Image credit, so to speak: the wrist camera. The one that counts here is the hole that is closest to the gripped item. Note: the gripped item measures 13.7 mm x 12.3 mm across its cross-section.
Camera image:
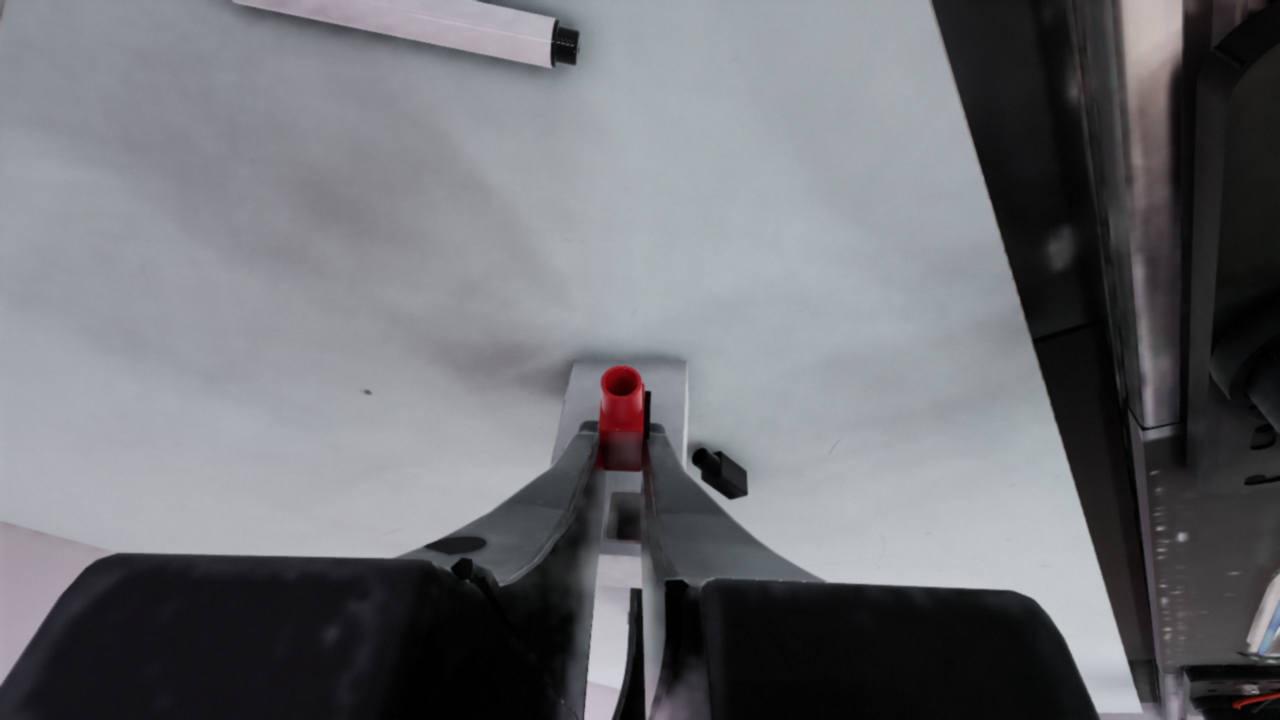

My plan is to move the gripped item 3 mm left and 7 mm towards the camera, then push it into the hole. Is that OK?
No. Tilt the gripped item's tail end 4.4° left and 5.0° away from the camera, pivoting on its leading end. Twist it 2.6° clockwise, as seen from its tail end. Then make that move, and slide it straight in.

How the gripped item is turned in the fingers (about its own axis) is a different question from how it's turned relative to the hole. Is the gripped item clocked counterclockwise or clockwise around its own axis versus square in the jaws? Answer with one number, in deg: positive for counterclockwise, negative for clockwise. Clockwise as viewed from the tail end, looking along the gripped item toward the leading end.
-0.5

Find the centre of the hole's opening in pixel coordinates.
x=630, y=515

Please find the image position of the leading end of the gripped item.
x=626, y=448

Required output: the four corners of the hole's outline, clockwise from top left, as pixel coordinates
x=611, y=491, x=654, y=493, x=651, y=541, x=605, y=538

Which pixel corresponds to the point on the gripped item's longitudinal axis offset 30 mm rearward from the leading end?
x=624, y=389

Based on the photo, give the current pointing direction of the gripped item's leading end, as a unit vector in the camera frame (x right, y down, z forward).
[-0.01, 0.58, 0.81]

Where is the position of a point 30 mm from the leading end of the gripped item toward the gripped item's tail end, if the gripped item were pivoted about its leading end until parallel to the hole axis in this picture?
x=612, y=382

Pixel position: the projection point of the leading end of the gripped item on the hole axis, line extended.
x=620, y=474

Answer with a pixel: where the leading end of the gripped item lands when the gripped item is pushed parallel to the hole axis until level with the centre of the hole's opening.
x=635, y=491
